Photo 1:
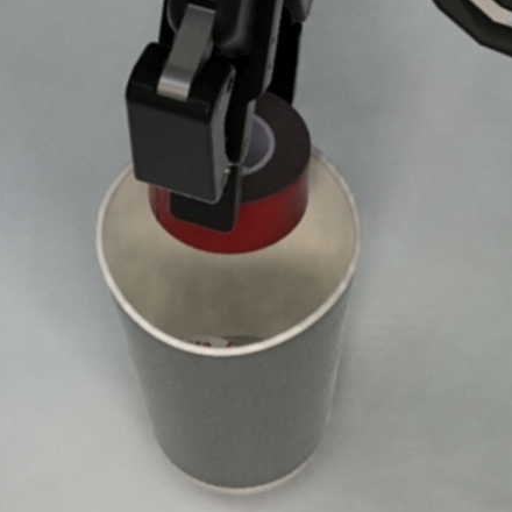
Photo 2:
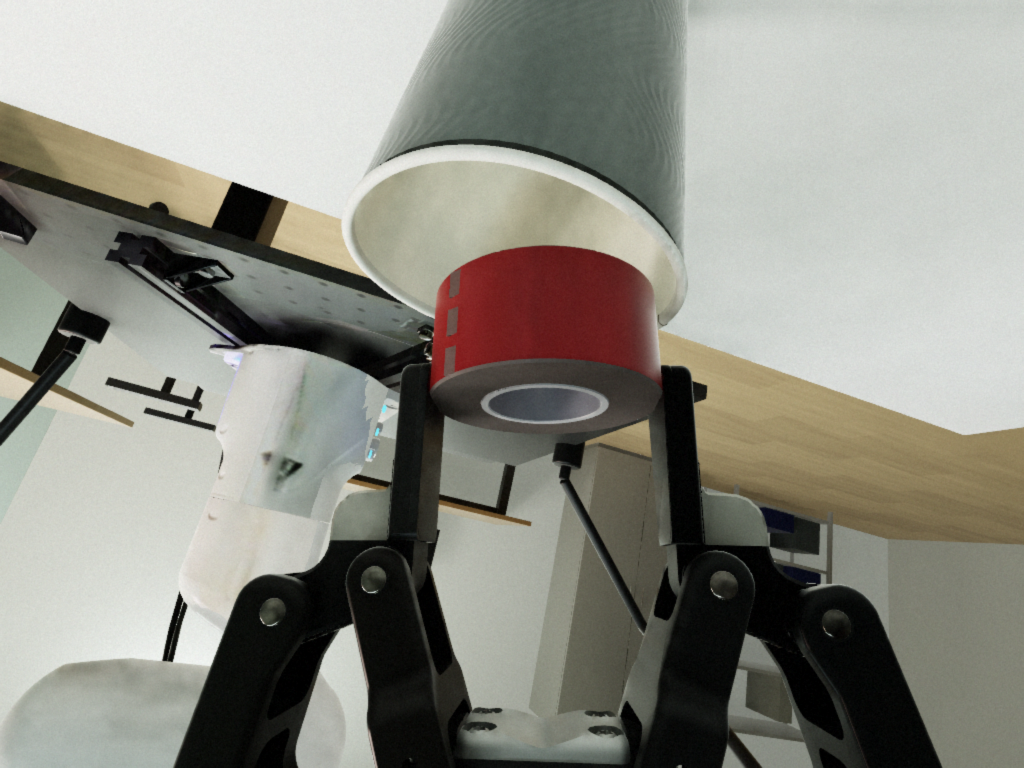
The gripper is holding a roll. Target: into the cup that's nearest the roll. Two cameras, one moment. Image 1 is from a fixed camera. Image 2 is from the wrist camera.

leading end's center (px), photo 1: [227, 193]
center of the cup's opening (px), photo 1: [228, 236]
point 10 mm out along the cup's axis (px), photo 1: [227, 221]
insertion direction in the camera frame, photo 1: [-0.02, 0.47, 0.88]
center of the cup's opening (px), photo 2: [510, 277]
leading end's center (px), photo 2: [543, 307]
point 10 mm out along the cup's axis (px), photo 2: [502, 311]
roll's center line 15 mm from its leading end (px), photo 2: [543, 363]
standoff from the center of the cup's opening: 8.8 mm
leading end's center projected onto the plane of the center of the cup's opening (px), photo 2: [549, 276]
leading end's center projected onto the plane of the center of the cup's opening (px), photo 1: [228, 207]

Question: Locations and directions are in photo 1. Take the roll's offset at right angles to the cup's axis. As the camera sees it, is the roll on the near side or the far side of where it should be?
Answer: the far side

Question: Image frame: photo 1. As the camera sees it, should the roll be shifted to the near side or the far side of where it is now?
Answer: the near side

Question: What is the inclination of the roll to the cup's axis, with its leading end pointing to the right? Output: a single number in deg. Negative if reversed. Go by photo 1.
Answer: -2.9

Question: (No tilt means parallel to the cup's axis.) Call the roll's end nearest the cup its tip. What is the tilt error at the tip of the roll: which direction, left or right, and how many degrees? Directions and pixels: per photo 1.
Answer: Left, 2.9°

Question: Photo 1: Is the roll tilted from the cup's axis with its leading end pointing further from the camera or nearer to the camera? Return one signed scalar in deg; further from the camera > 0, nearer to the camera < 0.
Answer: -10.5

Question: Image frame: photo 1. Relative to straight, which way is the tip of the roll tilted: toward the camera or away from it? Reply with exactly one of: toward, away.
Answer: toward
